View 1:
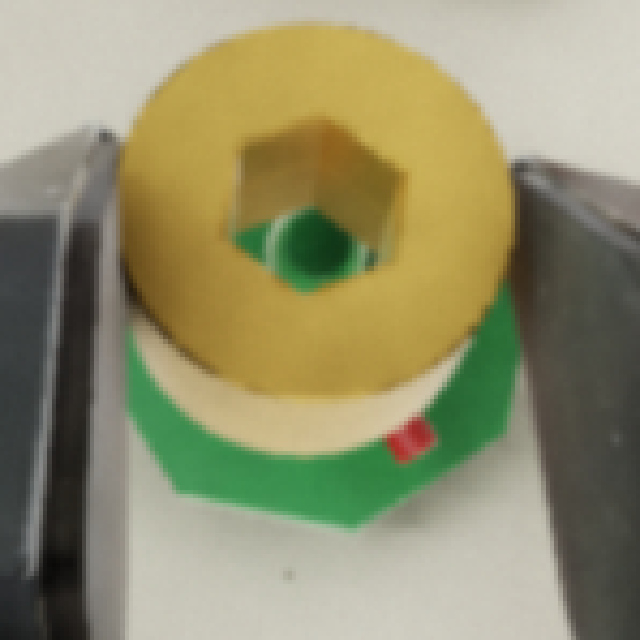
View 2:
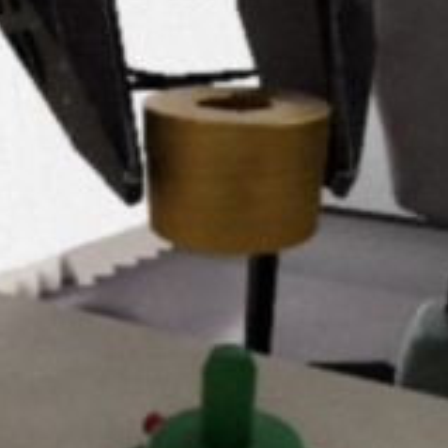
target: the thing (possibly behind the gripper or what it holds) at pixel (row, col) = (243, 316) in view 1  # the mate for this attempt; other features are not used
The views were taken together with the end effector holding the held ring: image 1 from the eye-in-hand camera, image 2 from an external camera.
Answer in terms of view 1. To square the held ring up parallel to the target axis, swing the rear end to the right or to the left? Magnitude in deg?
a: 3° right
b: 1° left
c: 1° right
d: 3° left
d
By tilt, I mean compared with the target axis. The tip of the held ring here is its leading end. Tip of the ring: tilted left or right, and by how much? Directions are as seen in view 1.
Left by 3°
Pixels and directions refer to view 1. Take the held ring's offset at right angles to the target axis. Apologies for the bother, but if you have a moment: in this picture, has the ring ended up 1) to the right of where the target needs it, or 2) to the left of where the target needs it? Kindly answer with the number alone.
2
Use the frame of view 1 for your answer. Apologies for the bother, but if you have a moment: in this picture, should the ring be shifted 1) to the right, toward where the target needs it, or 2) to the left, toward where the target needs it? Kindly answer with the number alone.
1
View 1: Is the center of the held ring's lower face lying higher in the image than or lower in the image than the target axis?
Lower
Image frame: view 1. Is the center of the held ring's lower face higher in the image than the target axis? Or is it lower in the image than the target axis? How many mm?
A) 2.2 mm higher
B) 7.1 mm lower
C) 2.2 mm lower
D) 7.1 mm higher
B
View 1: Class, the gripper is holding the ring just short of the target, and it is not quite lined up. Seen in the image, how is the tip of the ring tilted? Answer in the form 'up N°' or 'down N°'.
down 7°
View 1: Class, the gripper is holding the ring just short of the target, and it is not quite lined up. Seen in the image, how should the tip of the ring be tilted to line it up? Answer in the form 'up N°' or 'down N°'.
up 7°
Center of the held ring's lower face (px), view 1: (300, 284)
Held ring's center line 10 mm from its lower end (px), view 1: (308, 239)
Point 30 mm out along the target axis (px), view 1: (322, 147)
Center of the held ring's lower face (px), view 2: (233, 222)
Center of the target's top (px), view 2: (230, 350)
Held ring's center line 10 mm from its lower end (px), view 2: (235, 154)
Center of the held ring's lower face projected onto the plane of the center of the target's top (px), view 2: (228, 332)
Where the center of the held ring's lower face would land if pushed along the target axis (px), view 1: (299, 324)
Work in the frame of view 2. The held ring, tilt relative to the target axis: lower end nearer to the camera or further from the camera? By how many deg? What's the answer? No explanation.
7° further
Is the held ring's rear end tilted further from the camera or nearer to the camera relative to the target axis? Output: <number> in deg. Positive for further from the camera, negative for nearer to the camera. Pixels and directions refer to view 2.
-7
